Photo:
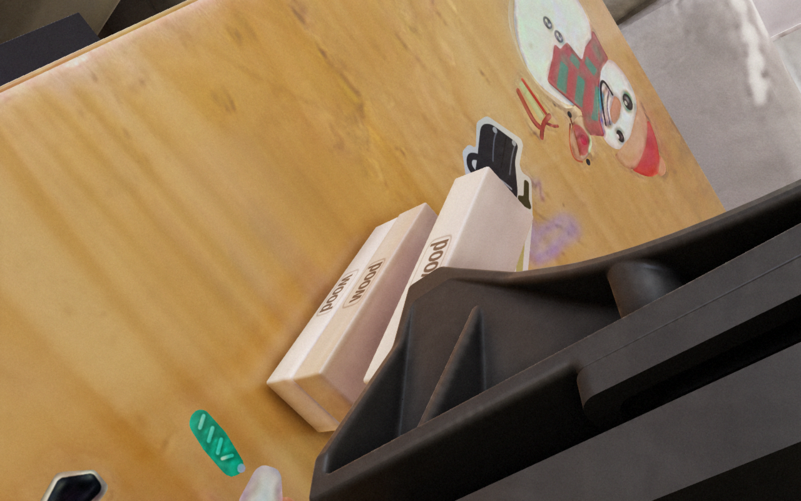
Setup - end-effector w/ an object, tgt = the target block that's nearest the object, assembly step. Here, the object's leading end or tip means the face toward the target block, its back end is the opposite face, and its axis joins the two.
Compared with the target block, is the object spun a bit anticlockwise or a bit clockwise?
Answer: anticlockwise
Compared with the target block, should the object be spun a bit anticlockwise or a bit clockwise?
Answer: clockwise
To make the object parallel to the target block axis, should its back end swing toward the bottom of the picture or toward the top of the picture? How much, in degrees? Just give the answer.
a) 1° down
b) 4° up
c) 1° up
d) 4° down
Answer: b
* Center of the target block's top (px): (404, 304)
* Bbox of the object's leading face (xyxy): [360, 177, 500, 429]
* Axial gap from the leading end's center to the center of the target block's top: 16.2 mm
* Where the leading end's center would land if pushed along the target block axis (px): (404, 305)
